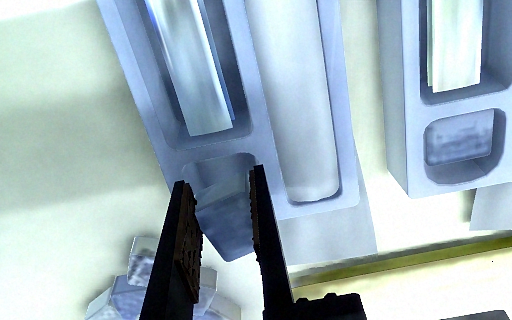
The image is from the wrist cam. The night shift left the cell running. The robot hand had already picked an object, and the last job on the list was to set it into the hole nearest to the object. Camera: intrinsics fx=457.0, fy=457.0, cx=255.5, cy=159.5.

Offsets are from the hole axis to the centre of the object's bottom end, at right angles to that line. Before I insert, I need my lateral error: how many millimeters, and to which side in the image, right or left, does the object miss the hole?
5.2 mm, right
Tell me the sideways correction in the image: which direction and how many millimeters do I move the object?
Left, 5.2 mm
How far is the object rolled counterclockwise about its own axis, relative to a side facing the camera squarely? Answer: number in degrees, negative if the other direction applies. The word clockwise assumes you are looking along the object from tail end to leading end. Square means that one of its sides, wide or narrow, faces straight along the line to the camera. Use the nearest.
+30.1
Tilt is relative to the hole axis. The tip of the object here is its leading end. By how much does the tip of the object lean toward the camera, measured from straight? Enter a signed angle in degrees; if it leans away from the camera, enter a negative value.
-3.0°
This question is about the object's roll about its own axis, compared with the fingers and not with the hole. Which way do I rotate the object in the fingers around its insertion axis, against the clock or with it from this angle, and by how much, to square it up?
With the clock, 15.8°
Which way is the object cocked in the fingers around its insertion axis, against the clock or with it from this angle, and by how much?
Against the clock, 15.8°
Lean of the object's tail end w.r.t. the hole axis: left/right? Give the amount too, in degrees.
Left, 0.9 deg
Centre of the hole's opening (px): (225, 188)
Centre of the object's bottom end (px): (235, 205)
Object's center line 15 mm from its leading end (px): (235, 225)
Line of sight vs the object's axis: 35.3 deg
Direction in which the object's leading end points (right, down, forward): [-0.03, -0.49, 0.87]
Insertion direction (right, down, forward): [-0.04, -0.54, 0.84]
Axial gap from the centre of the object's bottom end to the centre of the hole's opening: 1.37 cm
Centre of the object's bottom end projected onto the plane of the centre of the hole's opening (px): (235, 188)
